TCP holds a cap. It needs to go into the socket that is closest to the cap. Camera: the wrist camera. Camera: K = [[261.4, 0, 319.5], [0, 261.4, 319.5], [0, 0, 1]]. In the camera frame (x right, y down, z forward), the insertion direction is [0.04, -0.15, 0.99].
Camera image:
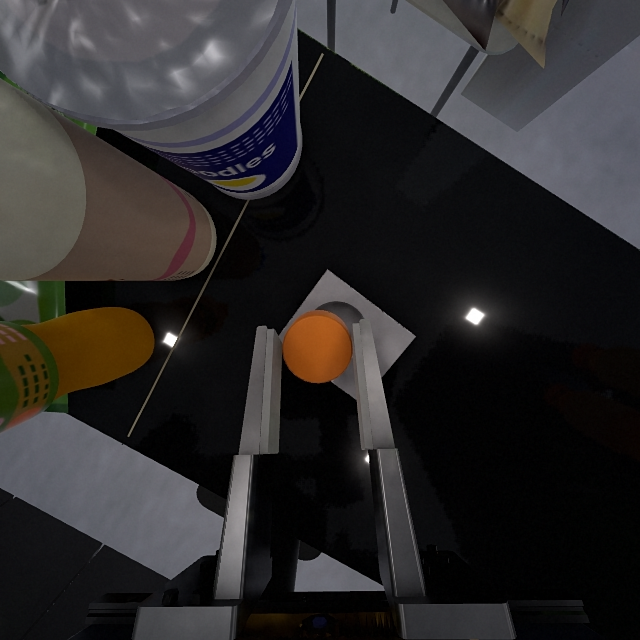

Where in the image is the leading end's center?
x=318, y=341

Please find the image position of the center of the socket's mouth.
x=336, y=332

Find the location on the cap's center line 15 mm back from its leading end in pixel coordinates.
x=317, y=348

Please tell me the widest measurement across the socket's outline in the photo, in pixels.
62 px

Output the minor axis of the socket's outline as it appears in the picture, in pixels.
60 px

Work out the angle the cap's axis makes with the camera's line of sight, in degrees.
13°

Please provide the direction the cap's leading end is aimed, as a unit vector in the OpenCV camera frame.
[0.04, -0.15, 0.99]

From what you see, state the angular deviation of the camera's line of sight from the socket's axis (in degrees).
11°

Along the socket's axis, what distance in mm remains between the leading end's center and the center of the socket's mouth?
Unclear from nearly end-on: about 10 to 26 mm. A side view would settle it.

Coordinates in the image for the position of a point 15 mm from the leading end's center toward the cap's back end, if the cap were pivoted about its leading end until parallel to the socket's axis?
x=317, y=348

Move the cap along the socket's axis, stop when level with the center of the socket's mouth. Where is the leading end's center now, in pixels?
x=320, y=333
